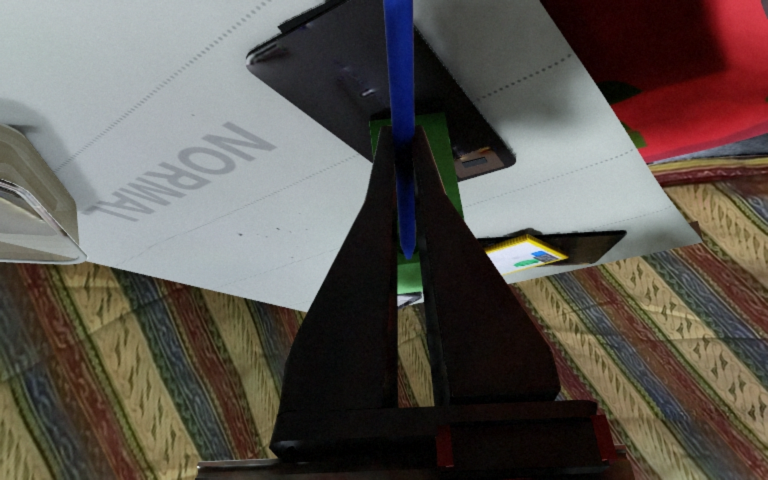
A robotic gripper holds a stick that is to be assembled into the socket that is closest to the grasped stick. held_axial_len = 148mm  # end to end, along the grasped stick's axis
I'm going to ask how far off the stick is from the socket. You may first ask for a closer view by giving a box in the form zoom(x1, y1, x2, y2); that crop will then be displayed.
zoom(360, 190, 480, 310)
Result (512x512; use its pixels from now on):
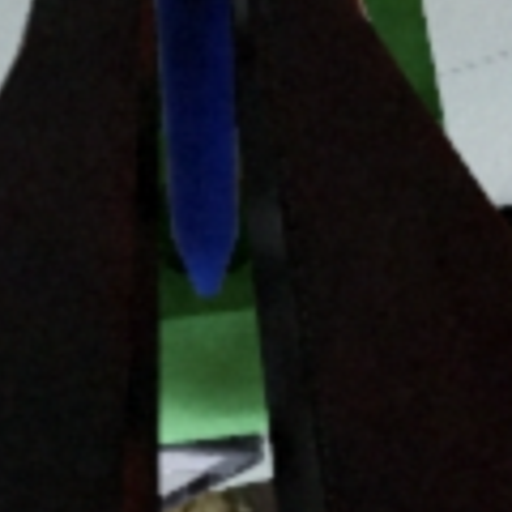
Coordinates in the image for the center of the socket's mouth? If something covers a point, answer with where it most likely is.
x=205, y=222
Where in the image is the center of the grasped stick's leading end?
x=207, y=291
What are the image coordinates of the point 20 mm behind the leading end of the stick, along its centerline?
x=203, y=186
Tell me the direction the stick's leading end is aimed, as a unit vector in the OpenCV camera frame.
[0.06, 0.49, 0.87]
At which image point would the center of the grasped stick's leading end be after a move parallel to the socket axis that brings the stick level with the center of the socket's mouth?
x=207, y=303
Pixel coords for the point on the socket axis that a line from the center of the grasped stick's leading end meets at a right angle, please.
x=205, y=209
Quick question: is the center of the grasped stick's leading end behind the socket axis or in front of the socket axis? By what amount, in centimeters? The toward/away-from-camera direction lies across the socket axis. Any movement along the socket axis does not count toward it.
in front, 0.84 cm
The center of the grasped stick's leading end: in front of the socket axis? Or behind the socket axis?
in front
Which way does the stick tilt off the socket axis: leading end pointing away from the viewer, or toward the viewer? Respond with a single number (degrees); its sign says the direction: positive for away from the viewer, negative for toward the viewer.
-8
